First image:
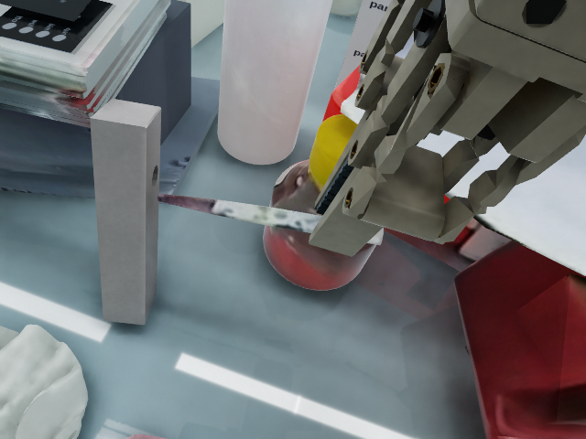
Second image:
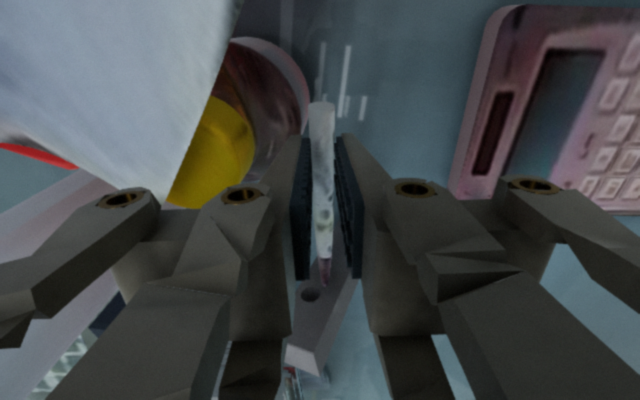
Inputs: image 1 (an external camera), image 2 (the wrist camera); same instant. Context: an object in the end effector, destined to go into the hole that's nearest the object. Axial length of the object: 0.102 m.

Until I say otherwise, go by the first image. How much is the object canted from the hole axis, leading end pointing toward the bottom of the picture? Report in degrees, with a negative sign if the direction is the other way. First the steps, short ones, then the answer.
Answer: Leading end at [159, 197]
50 mm back along its center line: [267, 216]
If it were straight, that would be at [268, 213]
The difference has a component of 2.3 px toward the bottom of the picture
At about 2.18 px/mm, that's 2.3 / 2.18 = 1.1 mm
Its back end leans asin(1.1 / 50) = 1° that way, so its leading end points toward the top of the picture
Final answer: -1
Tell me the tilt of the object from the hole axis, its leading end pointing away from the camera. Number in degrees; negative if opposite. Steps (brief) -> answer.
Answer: If it were straight, the object would be seen about 79° from end-on
It's seen about 70° from end-on
Its back end leans 79 - 70 = 9° nearer to the camera, so its leading end points further from the camera
Final answer: +9
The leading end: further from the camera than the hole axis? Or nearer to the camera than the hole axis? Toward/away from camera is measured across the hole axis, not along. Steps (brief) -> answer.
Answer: The first image: leading end at [159, 197], hole at [155, 176]
The second image: leading end at [325, 284], hole at [310, 294]
Let g be the gap along the axis, d the offset away from the first image's camera, and s the offset downward in the first image
s ≈ 8.9 mm
In the first image it looks 2.9 mm out along the axis: 0.98 g + 0.2 d = 2.9
In the second image it looks 3.2 mm out along the axis: 0.65 g + 0.7 d + 0.3 s = 3.2
Solving: g = 3.5 mm, d = -2.5 mm
Final answer: nearer
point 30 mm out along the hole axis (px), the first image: [220, 187]
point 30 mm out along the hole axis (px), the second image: [301, 255]
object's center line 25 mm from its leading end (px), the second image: [324, 255]
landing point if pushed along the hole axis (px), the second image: [325, 288]
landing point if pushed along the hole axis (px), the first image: [151, 196]
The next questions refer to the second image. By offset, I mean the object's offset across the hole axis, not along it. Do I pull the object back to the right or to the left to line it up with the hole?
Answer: left
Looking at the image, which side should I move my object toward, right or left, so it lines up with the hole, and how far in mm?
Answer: Left, 9.1 mm
